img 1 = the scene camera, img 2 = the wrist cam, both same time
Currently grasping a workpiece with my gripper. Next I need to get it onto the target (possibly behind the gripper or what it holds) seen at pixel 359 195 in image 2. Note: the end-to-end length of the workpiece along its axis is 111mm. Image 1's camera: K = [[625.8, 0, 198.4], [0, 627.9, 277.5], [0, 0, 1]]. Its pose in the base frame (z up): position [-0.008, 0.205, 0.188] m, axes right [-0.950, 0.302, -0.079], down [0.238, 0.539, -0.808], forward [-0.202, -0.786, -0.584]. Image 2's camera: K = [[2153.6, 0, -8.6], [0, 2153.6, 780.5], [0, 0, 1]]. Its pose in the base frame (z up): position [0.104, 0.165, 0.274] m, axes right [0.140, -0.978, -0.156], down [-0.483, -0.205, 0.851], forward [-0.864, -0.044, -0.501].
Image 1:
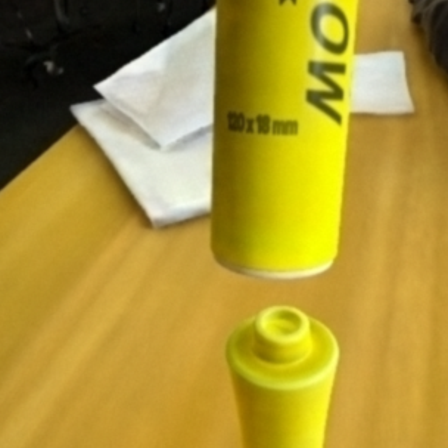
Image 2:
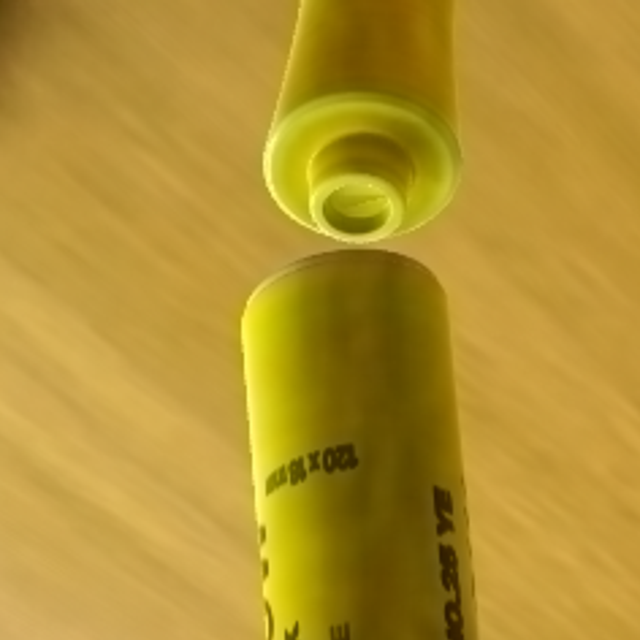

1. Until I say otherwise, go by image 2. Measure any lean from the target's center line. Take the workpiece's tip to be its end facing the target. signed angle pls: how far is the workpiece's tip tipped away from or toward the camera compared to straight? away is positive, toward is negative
-11°
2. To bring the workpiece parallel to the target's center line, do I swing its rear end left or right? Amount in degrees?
left, 9°
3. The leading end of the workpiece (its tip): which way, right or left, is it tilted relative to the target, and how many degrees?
Left, 9°
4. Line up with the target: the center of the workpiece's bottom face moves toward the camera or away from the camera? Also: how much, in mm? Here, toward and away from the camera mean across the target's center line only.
away, 2 mm
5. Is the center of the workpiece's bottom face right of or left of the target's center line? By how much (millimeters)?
0 mm
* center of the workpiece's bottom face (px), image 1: [272, 257]
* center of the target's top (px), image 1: [280, 330]
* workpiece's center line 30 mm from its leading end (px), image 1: [284, 37]
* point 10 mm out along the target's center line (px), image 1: [280, 280]
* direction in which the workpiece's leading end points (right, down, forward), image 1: [-0.01, 0.92, 0.38]
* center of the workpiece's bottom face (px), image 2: [343, 302]
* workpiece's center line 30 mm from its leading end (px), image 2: [369, 607]
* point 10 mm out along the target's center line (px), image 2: [351, 274]
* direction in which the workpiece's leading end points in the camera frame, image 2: [-0.02, -0.94, 0.35]
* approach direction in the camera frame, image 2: [0.16, -0.85, 0.50]
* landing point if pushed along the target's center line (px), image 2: [355, 180]
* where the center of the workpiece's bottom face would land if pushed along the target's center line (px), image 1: [273, 336]
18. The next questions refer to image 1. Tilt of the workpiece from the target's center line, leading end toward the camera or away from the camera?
toward
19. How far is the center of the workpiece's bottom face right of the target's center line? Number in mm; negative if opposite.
-1
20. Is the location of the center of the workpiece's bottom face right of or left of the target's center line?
left
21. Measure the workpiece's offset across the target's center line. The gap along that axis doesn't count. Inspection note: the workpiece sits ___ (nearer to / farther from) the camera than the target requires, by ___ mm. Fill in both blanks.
Nearer to, 1 mm
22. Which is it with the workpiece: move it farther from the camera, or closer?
Move it farther from the camera, 1 mm.
